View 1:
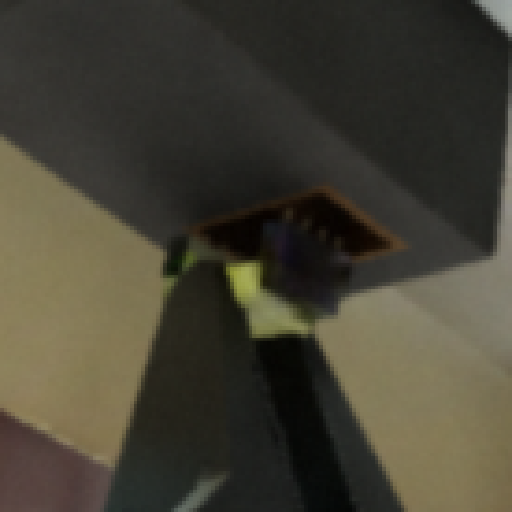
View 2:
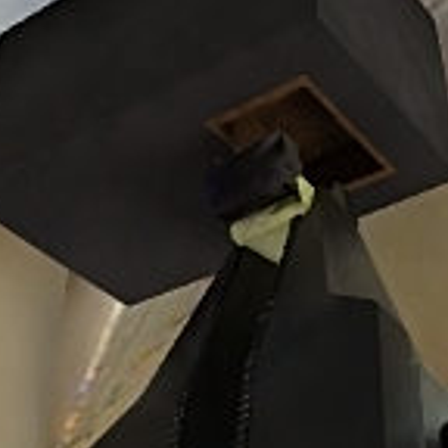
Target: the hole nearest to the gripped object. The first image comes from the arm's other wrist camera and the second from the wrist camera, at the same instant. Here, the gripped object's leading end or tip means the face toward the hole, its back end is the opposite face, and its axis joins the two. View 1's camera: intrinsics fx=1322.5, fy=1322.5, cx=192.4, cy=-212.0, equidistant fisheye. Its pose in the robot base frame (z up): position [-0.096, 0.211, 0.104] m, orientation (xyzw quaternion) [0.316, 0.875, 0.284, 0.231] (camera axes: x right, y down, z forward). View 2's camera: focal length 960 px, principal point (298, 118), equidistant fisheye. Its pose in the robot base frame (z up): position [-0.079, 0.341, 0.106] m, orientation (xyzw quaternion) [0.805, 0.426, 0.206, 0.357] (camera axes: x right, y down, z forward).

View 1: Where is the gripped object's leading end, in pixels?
(263, 233)
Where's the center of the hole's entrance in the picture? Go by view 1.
(293, 238)
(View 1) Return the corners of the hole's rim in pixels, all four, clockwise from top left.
(196, 230), (321, 192), (393, 246), (268, 279)
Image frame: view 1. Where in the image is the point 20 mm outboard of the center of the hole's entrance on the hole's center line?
(255, 409)
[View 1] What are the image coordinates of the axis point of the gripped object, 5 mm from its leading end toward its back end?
(254, 277)
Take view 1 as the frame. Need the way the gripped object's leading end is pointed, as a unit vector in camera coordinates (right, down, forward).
[0.21, -0.74, 0.64]
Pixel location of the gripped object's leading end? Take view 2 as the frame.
(278, 171)
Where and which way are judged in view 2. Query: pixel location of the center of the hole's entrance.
(304, 148)
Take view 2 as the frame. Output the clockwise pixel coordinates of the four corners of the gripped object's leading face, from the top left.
(215, 158), (276, 126), (338, 183), (280, 211)
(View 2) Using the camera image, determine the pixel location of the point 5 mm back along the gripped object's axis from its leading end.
(285, 205)
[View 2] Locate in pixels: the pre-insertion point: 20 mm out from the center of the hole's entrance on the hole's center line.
(309, 296)
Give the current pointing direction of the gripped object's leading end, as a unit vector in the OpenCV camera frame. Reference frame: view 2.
[-0.16, -0.75, 0.64]
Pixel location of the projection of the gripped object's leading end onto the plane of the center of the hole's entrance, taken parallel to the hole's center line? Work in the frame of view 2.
(278, 162)
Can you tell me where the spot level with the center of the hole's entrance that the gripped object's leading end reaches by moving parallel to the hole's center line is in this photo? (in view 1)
(266, 222)
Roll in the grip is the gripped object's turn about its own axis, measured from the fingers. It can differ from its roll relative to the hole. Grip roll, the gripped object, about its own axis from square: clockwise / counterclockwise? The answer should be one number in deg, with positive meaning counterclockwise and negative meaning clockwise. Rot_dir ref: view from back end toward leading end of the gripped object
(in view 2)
-5.4
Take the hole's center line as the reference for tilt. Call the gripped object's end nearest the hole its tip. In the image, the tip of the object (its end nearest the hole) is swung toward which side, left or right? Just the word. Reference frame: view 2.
left
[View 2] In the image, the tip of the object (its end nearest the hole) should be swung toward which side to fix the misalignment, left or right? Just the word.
right
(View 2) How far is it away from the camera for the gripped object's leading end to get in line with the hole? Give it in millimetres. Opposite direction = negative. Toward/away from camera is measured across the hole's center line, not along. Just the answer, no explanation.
-2.5
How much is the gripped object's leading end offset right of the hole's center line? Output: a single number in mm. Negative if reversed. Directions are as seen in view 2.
-3.0
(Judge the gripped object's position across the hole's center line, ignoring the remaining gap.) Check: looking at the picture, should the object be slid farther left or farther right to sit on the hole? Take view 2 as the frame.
Farther right
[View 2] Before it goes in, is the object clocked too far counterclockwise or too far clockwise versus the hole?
clockwise
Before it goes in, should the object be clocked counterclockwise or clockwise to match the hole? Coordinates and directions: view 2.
counterclockwise
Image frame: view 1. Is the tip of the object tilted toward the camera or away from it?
toward
